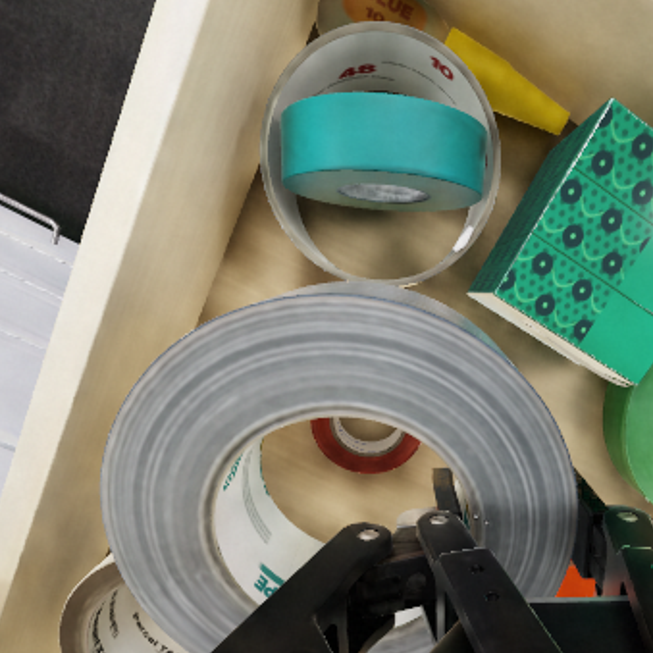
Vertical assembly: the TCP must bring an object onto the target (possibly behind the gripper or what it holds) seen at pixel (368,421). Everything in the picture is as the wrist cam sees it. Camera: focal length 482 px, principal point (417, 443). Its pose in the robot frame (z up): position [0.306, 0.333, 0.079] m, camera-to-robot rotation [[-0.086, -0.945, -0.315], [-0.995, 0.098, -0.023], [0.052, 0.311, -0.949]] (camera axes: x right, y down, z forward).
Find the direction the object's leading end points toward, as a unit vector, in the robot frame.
[0.07, -0.05, -1.00]
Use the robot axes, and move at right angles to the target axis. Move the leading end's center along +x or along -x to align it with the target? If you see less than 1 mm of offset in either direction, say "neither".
+x
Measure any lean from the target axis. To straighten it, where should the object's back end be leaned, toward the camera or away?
It should be leaned toward the camera.
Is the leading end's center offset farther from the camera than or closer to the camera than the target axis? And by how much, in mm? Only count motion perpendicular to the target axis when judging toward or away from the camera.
Farther, 9 mm
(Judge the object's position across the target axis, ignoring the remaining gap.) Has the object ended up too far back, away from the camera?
Yes
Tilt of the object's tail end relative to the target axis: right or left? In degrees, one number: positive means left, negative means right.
2
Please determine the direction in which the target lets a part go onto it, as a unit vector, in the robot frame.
[0.00, 0.00, -1.00]
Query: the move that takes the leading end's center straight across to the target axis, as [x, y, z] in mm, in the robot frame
[8.1, -2.8, 0.0]
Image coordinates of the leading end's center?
(359, 468)
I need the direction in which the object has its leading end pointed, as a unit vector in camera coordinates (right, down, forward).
[-0.01, -0.38, 0.93]
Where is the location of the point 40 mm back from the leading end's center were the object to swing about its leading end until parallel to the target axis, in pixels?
(351, 514)
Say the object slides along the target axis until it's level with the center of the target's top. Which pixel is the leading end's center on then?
(364, 438)
